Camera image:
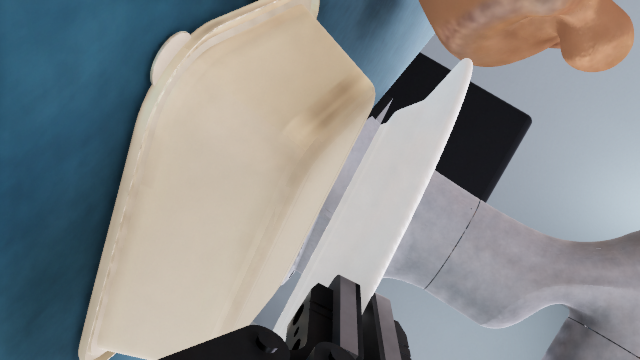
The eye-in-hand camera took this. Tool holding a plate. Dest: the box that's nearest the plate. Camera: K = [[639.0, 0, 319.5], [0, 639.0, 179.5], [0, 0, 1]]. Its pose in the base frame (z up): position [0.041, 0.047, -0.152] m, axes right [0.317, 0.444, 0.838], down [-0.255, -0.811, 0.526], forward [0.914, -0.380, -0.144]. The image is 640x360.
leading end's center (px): [314, 250]
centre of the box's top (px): [293, 237]
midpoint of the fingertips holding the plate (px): [346, 323]
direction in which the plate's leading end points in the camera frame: [-0.88, -0.46, 0.04]
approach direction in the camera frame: [-0.84, -0.53, 0.14]
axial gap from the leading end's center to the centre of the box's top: 11 mm
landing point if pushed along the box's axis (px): [293, 237]
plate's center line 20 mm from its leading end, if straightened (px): [352, 275]
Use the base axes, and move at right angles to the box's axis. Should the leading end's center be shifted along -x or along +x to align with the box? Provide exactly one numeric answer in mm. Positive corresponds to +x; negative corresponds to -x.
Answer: 0
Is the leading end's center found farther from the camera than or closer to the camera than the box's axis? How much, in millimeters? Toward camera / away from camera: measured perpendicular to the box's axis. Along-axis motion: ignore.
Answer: Unclear from this view: probably between 6 mm closer and 9 mm farther. A closer look or another angle would help.
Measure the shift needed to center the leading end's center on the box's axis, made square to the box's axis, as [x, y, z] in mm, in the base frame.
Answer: [-0.3, -0.2, 0.0]
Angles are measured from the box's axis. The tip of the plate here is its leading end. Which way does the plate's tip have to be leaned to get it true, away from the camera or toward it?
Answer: Away
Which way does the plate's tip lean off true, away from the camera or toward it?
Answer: Toward
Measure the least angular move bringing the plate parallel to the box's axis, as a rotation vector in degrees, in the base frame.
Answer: [2, -7, 0]
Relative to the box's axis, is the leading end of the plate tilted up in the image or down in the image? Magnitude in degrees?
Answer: down, 5.0 deg
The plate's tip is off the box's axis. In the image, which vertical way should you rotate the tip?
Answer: Up
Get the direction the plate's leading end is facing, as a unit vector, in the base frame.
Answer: [-0.12, -0.03, -0.99]
